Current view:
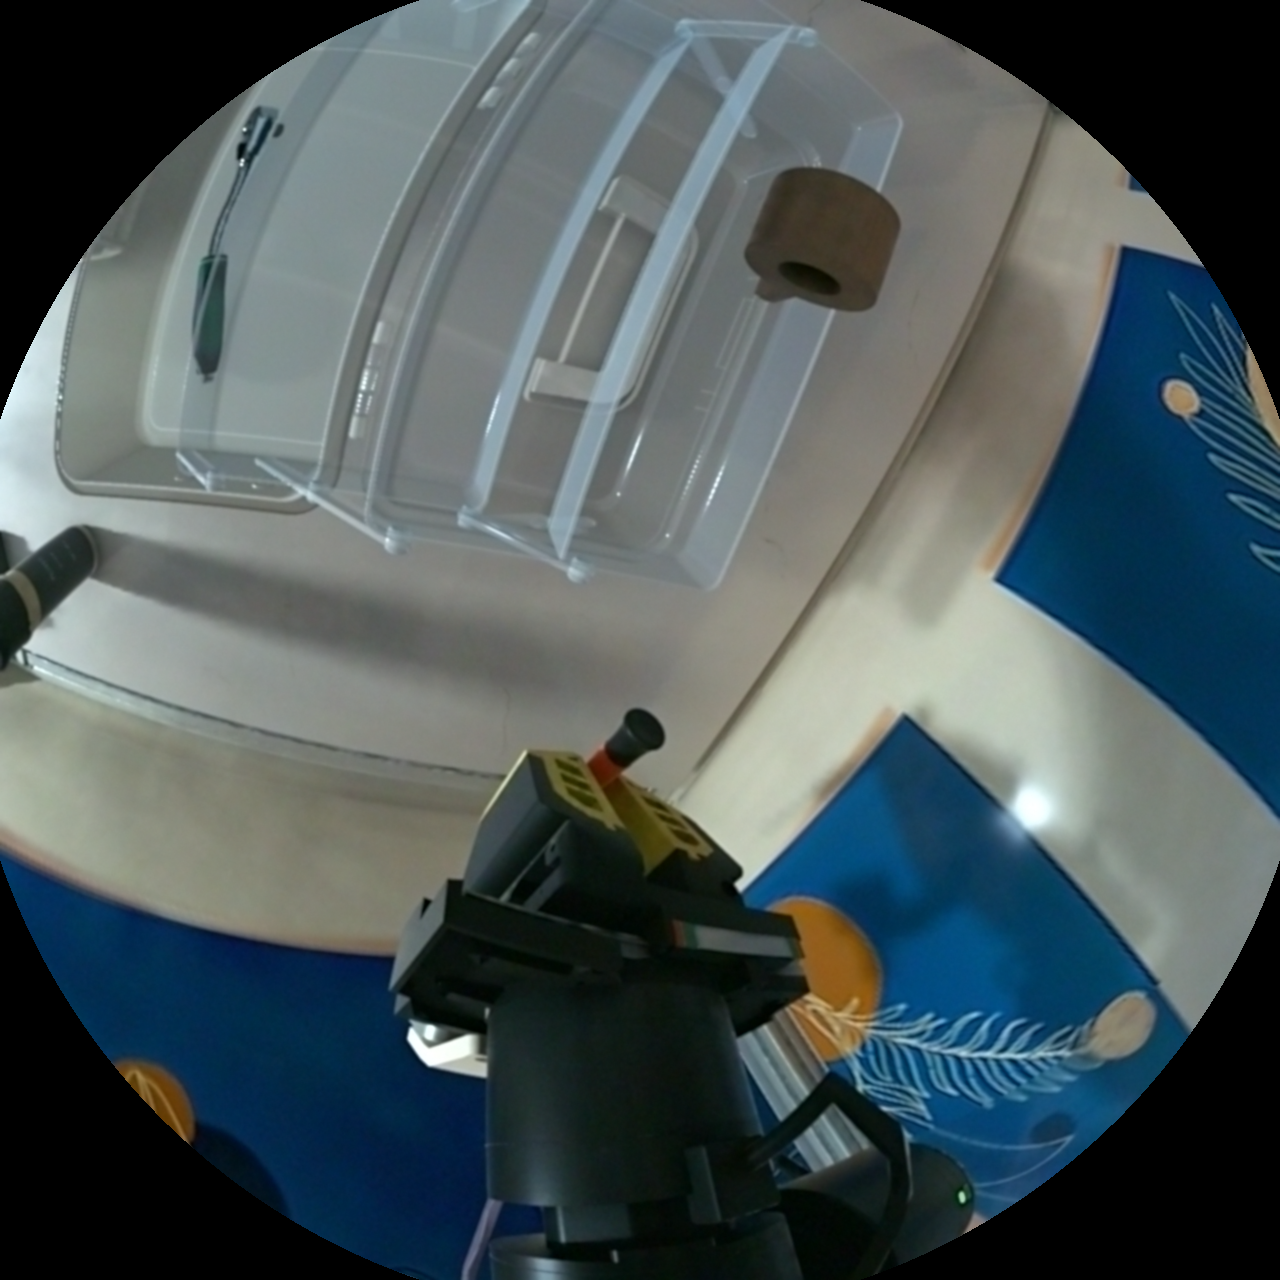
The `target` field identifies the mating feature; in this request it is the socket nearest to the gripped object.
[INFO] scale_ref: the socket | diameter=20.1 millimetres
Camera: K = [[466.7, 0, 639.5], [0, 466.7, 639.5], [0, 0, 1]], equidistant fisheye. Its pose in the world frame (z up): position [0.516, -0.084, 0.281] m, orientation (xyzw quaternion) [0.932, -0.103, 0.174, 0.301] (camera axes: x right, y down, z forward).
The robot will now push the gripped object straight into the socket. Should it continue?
Not yet. Tilt the gripped object's rear end 18 degrees right and 5 degrees towards the camera, pivoting on its leading end. Shift the gripped object 5 mm left and 16 mm away from the camera. Then guide it straight in.
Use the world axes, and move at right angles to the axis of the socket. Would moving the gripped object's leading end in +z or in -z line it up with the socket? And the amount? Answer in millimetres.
-z, 16 mm
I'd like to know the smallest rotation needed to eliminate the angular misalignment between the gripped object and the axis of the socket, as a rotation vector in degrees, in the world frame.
[-13, 7, 11]
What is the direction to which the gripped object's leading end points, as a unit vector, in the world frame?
[0.59, 0.77, 0.25]
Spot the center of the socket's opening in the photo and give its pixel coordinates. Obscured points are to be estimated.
[809, 278]
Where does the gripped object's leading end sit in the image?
[647, 726]
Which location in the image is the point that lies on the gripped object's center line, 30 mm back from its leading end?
[599, 771]
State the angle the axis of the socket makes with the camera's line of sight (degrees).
66 degrees
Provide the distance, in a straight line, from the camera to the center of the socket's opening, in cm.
15.5 cm
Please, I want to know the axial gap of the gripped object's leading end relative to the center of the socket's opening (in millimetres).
149 mm
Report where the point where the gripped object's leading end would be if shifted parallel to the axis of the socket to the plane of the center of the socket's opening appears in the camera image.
[834, 266]
